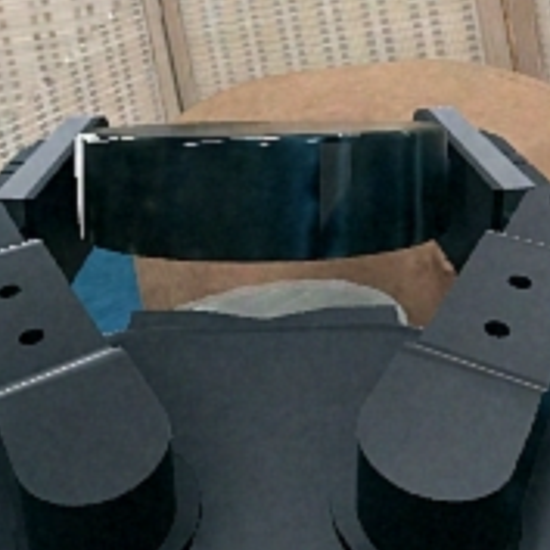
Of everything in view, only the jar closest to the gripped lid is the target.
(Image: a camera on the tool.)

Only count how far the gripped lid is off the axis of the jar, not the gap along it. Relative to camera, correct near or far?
Near
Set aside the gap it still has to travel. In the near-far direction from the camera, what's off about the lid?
It's too far from the camera.
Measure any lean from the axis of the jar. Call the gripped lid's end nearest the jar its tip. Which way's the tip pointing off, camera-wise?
Toward the camera.
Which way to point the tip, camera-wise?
Away from the camera.
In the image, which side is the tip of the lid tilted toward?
Left
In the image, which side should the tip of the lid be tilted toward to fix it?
Right
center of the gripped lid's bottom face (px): (262, 223)
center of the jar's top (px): (241, 343)
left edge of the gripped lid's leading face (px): (80, 228)
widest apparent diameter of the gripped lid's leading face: 371 px
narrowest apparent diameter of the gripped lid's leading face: 65 px
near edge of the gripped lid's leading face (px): (283, 263)
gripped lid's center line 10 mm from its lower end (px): (261, 167)
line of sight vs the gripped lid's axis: 80°
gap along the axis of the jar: 18.5 mm
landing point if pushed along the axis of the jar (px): (284, 321)
